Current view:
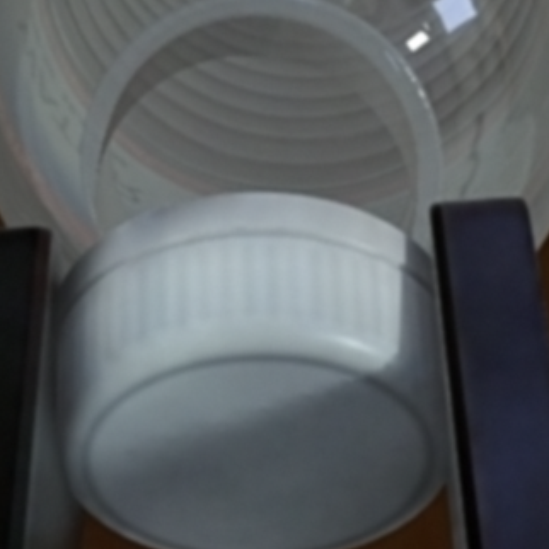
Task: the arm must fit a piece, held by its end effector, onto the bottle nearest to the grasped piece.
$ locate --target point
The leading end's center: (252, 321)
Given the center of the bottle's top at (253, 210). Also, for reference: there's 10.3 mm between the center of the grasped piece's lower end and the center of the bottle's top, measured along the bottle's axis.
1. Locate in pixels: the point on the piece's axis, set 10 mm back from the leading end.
(256, 440)

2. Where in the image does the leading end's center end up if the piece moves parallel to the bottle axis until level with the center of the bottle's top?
(259, 270)

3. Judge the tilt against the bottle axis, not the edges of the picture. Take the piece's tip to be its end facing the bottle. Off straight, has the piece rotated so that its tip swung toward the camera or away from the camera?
Toward the camera

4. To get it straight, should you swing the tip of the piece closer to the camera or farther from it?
farther

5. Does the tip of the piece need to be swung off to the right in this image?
Yes.

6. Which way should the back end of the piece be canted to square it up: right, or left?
It should be canted left.

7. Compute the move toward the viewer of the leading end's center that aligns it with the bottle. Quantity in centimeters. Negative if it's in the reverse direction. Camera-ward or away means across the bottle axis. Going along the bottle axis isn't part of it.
0.5

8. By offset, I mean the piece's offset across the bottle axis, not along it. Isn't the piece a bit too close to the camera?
No
